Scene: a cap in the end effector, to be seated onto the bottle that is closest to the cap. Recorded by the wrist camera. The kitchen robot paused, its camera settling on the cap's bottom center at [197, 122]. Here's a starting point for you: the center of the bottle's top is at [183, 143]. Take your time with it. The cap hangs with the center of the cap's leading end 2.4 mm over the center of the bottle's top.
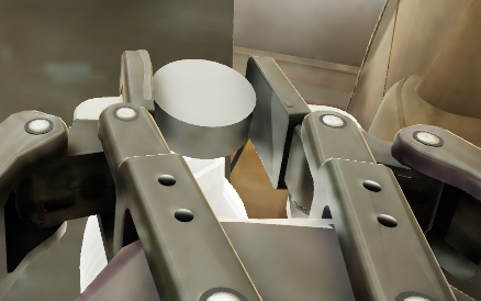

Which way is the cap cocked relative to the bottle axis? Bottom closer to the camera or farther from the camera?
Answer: closer

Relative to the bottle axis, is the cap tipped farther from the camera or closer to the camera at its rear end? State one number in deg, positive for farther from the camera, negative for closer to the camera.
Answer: 4

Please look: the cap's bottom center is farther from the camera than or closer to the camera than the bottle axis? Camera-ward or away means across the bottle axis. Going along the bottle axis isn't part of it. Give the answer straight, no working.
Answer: farther

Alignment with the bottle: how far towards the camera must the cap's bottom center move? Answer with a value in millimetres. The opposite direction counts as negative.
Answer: 7

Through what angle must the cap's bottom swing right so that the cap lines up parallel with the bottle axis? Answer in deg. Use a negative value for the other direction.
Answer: 1

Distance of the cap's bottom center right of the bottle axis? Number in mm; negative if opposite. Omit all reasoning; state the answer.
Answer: 3

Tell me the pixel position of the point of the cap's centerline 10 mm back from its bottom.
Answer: [201, 95]

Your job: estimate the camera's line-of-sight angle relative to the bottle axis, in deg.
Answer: 42°

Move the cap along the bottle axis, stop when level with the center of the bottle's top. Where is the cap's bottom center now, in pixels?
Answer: [196, 127]
